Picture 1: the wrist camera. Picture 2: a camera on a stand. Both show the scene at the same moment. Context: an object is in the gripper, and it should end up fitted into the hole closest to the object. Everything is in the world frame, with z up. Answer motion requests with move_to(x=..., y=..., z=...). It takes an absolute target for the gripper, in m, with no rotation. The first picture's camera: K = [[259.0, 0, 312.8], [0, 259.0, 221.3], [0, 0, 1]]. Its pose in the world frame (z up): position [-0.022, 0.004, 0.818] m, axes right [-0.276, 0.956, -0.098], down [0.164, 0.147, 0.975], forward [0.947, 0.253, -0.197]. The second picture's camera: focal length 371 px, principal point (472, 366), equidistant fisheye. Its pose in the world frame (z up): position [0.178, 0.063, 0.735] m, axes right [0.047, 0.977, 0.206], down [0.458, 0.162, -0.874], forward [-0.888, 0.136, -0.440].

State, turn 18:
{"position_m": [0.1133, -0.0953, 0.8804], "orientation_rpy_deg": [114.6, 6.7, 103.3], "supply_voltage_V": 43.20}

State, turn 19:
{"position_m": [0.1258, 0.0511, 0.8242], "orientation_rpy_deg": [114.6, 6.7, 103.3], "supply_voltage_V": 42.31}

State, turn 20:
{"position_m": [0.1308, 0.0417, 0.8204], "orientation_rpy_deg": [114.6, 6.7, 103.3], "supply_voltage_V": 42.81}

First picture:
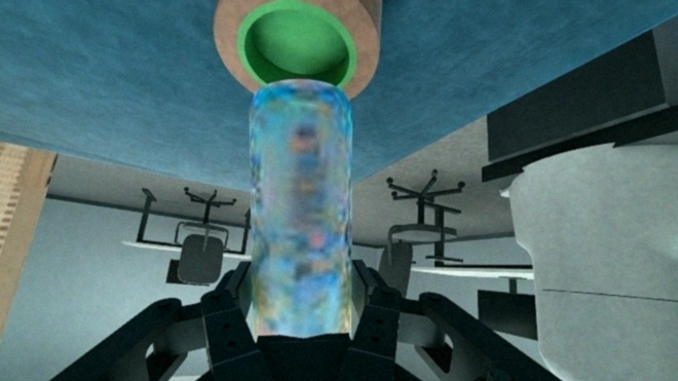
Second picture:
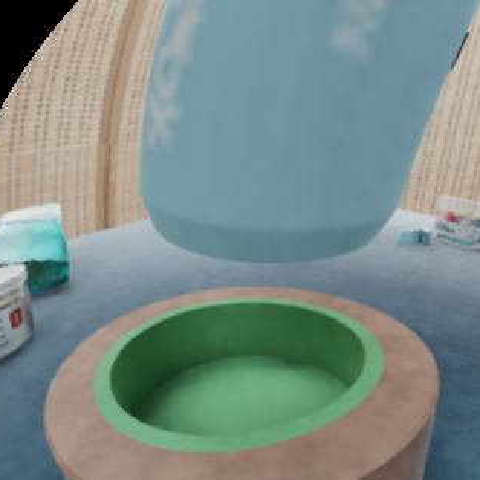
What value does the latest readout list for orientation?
[114.6, 6.7, 103.3]
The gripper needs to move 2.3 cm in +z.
move_to(x=0.1308, y=0.0417, z=0.8434)
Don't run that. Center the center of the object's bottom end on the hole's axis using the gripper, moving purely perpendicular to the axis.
move_to(x=0.1378, y=0.0377, z=0.8204)
